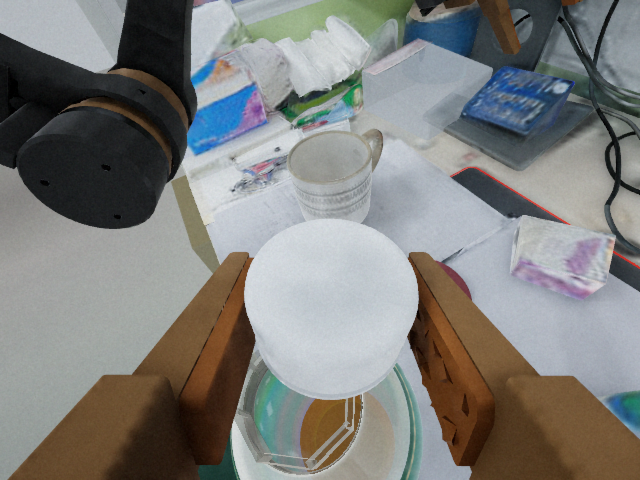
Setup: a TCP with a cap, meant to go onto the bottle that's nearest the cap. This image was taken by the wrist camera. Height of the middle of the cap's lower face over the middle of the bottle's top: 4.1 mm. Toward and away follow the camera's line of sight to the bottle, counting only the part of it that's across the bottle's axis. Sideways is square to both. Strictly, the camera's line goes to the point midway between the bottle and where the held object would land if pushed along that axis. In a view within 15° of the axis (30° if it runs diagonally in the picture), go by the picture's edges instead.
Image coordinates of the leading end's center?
[329, 319]

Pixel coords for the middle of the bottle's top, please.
[292, 391]

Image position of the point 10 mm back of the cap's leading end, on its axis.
[330, 294]

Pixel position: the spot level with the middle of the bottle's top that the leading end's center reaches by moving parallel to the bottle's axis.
[331, 326]

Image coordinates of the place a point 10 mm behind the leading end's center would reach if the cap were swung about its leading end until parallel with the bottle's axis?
[323, 298]

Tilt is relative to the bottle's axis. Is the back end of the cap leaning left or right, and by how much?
Right, 8°

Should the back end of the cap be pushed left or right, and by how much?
Left, 8°

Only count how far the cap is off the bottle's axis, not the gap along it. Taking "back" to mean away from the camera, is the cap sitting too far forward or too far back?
too far back

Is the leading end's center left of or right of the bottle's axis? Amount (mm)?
13 mm right
